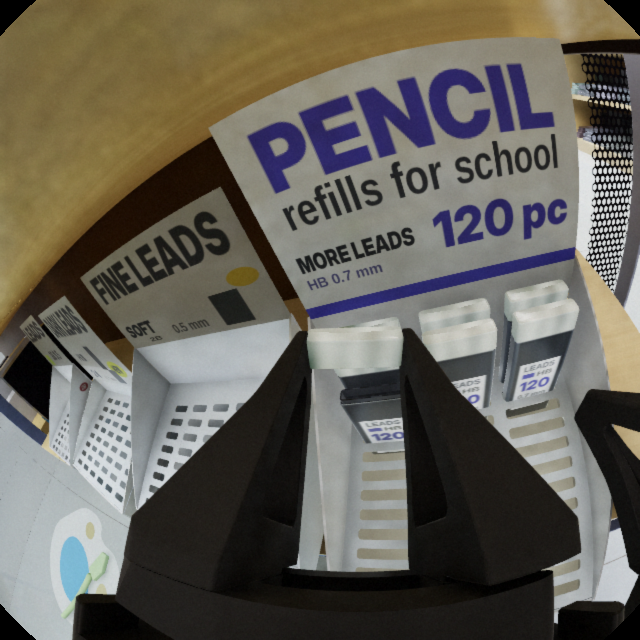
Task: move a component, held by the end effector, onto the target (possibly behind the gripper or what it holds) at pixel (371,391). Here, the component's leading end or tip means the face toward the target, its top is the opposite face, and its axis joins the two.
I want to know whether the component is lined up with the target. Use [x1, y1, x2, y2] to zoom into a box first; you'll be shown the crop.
[290, 300, 480, 490]
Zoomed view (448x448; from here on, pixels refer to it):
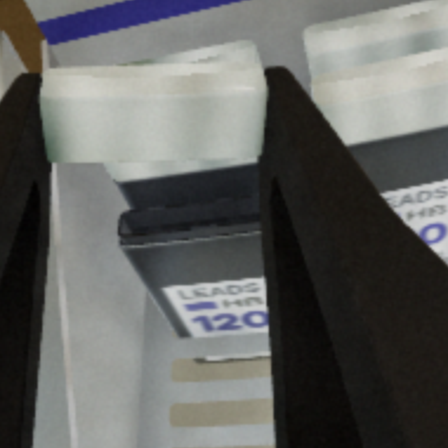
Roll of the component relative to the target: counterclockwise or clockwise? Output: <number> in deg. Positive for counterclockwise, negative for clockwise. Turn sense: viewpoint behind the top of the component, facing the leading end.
6
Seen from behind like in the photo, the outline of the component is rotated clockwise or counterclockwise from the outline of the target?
counterclockwise
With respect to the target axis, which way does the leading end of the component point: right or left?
Left
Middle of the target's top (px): (192, 216)
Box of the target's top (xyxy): [117, 192, 271, 238]
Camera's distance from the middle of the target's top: 13.5 cm
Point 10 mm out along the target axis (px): (179, 186)
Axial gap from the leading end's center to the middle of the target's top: 32.6 mm
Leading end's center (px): (154, 145)
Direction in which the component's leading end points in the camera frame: [0.09, 0.86, 0.50]
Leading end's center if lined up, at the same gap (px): (142, 103)
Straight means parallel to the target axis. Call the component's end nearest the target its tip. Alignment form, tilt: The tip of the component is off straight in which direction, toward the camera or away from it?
The tip is off straight by 6° toward the camera.
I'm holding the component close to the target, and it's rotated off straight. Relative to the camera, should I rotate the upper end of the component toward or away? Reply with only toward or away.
toward
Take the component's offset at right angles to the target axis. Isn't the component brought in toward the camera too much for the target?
Yes
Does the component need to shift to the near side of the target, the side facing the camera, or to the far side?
far
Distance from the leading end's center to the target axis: 9.4 mm
